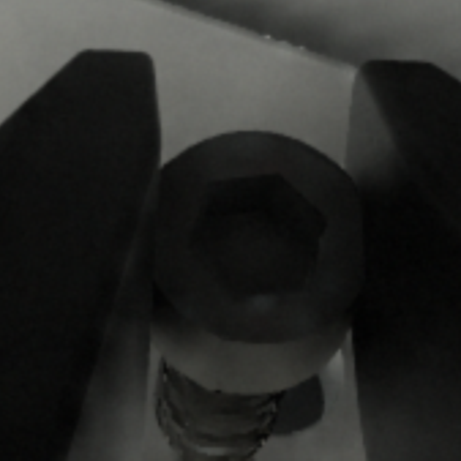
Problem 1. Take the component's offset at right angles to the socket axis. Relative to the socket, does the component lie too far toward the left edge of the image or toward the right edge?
It lies too far toward the left edge.
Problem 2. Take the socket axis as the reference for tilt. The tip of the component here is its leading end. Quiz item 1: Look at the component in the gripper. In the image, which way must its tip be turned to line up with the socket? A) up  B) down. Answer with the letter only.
A
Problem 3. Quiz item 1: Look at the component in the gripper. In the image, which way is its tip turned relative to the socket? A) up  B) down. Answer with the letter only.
B
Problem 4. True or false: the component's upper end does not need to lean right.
true
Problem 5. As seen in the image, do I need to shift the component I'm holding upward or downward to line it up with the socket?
upward
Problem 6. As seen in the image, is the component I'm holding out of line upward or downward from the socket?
downward
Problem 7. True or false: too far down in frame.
True
